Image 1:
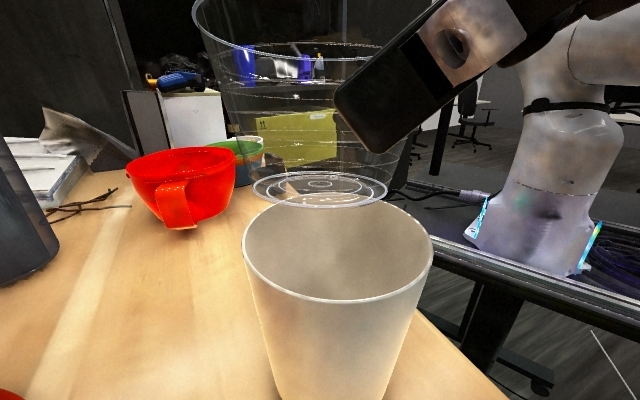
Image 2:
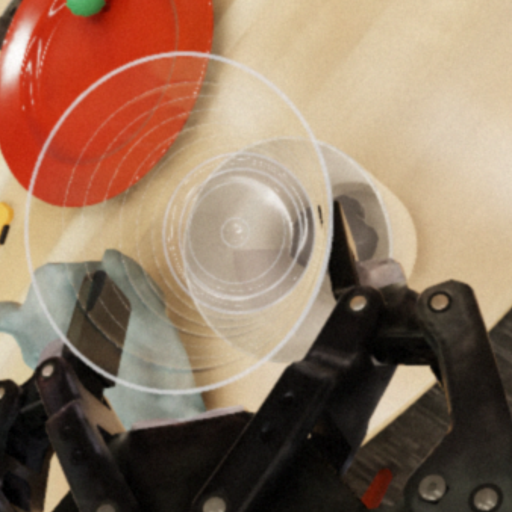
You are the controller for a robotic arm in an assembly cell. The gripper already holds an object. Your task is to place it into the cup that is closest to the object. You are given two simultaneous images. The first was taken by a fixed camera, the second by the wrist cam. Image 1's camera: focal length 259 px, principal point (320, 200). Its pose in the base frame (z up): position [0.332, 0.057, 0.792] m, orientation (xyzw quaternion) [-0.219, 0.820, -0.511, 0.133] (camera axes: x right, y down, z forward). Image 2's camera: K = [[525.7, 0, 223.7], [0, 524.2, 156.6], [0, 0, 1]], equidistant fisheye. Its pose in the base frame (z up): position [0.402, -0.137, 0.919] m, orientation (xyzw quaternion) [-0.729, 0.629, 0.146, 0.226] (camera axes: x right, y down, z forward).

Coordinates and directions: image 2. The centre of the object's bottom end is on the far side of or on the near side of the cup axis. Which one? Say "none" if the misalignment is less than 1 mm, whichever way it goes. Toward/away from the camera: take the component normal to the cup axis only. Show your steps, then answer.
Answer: Image 2: leading end at (238, 233), cup at (278, 249)
Image 1: leading end at (320, 191), cup at (335, 230)
Let g be the gap along the axis, d the offset away from image 2's camera, and s the offset downward in image 2
s ≈ -6.4 mm
In image 2 it looks 15.2 mm out along the axis: 0.41 g + 0.91 d + 0.03 s = 15.2
In image 1 it looks 18.7 mm out along the axis: 0.84 g - 0.52 d - 0.14 s = 18.7
Solving: g = 24.8 mm, d = 5.8 mm
So: far side
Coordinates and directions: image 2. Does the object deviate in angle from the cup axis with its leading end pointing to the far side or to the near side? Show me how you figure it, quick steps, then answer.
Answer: If it were straight, the object would be seen about 28° from end-on
It's seen about 20° from end-on
Its rear end leans 28 - 20 = 8° to the near side, so its leading end points to the far side
So: far side
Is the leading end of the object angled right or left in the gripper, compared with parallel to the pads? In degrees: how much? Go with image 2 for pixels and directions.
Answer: right, 3 degrees
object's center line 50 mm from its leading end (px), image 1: (322, 77)
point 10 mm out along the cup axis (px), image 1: (335, 214)
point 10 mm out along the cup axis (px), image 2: (268, 249)
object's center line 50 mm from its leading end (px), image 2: (181, 223)
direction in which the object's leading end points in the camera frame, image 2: [0.37, 0.19, 0.91]
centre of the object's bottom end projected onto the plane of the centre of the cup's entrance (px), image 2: (265, 234)
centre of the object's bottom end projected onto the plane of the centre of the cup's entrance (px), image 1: (320, 234)
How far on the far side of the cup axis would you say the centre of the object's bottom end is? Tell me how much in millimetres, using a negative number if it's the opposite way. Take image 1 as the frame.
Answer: -3.7
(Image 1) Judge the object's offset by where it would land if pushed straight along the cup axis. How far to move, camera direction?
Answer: 3.7 mm away from the camera.
